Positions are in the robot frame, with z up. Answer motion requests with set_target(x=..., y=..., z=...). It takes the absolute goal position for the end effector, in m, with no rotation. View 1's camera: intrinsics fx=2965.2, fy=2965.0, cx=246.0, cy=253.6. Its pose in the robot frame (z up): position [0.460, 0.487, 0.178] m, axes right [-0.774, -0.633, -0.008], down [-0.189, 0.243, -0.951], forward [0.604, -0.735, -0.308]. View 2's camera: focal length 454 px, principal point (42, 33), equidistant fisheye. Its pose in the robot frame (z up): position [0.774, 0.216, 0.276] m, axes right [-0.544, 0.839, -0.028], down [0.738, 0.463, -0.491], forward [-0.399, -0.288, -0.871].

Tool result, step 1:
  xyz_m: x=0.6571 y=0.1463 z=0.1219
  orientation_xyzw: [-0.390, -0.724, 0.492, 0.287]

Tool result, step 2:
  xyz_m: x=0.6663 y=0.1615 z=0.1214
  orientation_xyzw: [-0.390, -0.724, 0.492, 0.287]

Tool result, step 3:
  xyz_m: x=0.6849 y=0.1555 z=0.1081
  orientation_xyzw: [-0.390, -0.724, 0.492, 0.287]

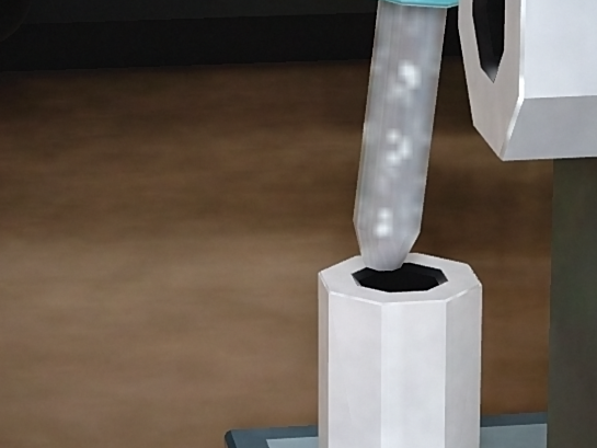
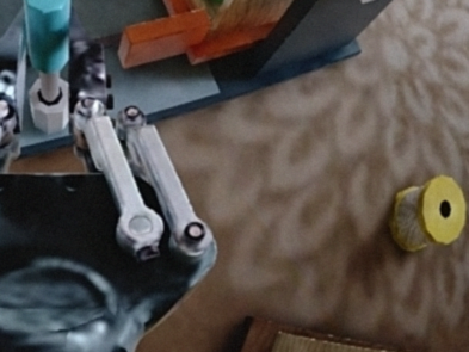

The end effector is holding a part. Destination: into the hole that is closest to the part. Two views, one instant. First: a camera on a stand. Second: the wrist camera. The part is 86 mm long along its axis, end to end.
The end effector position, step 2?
x=0.6663 y=0.1615 z=0.1214
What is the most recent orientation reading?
[-0.390, -0.724, 0.492, 0.287]
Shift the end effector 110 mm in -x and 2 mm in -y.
set_target(x=0.5749, y=0.1535, z=0.1081)
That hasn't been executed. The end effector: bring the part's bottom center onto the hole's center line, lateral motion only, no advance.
set_target(x=0.6827, y=0.1541, z=0.1081)
